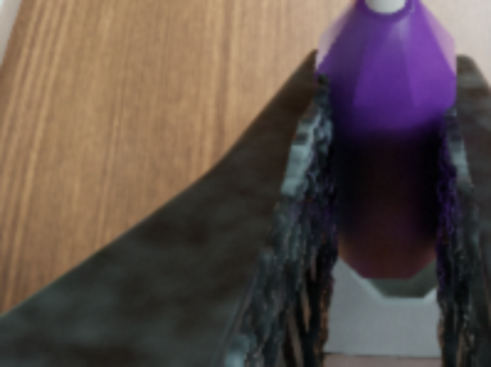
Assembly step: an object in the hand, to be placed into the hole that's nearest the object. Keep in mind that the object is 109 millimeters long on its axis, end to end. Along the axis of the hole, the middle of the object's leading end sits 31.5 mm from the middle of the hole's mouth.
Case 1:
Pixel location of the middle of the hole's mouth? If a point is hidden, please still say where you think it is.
(404, 256)
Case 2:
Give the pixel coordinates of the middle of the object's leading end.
(387, 242)
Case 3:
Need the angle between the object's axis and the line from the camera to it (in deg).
32°
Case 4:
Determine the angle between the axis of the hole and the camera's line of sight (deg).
16°
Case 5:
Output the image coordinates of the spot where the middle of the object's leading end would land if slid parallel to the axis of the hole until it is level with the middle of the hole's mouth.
(379, 289)
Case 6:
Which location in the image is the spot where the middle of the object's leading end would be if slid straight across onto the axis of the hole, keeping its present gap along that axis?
(418, 201)
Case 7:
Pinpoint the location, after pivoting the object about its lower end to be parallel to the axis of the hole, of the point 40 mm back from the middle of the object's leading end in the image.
(406, 126)
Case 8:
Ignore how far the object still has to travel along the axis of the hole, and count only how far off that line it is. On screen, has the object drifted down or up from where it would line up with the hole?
Down
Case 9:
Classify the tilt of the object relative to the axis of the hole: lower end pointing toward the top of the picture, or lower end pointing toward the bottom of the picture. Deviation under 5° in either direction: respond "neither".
Down
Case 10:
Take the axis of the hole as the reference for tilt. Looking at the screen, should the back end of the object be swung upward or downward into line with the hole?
downward
